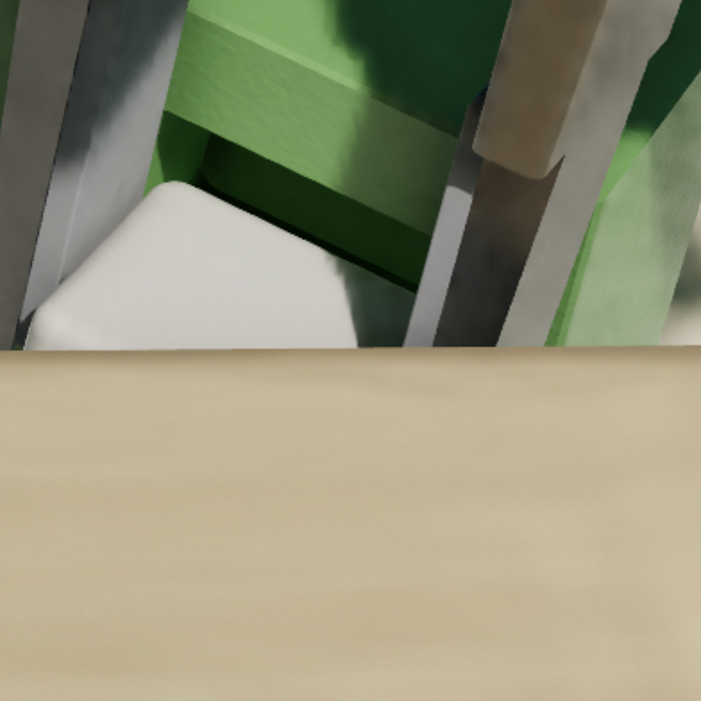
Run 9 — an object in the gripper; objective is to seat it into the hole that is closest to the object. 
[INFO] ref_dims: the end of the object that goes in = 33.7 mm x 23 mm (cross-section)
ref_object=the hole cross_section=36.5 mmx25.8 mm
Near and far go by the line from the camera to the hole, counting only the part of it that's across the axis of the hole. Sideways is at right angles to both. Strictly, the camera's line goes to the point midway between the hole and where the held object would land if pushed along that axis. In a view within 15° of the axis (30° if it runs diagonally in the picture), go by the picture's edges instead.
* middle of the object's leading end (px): (290, 328)
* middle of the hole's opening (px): (291, 276)
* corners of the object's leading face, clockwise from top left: (169, 166), (467, 310), (409, 488), (119, 346)
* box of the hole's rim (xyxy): [107, 101, 482, 449]
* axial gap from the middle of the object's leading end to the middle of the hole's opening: 4 mm
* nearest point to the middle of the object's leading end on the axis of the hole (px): (275, 297)
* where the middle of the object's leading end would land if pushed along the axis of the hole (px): (306, 308)
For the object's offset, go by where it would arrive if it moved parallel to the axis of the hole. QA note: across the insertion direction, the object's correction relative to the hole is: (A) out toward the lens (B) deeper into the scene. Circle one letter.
A
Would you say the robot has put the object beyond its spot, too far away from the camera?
Yes
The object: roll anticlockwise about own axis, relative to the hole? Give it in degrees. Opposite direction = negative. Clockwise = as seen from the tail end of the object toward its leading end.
-1
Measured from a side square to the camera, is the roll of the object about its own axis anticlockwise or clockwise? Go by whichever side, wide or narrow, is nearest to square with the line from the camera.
anticlockwise
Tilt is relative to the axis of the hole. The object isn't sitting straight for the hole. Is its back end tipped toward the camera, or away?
Toward
